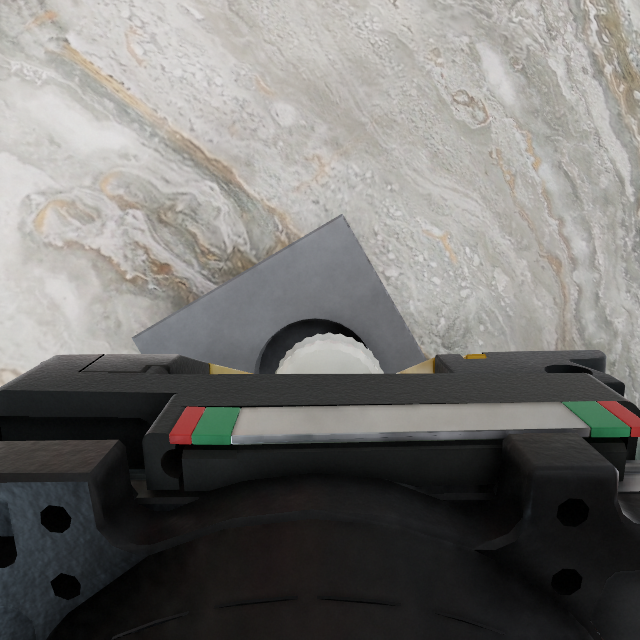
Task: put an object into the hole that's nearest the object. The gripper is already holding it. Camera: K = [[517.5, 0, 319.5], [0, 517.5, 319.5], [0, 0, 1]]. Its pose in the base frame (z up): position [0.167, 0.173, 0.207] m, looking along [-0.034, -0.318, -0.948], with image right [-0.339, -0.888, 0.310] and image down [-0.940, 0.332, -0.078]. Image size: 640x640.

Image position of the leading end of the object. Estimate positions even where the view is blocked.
[329, 388]
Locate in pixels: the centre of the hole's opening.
[315, 380]
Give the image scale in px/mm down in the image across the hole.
3.4
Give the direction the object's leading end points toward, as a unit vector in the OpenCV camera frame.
[0.03, -0.02, 1.00]
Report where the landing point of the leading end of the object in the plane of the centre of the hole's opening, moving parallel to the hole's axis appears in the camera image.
[329, 388]
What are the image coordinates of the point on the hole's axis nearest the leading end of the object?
[315, 381]
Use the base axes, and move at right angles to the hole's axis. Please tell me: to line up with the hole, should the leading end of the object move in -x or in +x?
+x
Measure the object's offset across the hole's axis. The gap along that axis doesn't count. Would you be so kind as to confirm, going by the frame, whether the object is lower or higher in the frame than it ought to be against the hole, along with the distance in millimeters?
Lower, 2 mm
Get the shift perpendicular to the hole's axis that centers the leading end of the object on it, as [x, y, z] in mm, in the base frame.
[3.5, 2.9, -1.1]
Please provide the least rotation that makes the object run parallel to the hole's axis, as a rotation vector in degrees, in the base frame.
[1, -1, 0]
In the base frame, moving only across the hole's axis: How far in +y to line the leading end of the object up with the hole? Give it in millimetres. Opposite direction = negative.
3
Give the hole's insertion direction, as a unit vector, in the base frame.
[0.00, -0.35, -0.94]
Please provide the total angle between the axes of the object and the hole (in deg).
1 degree
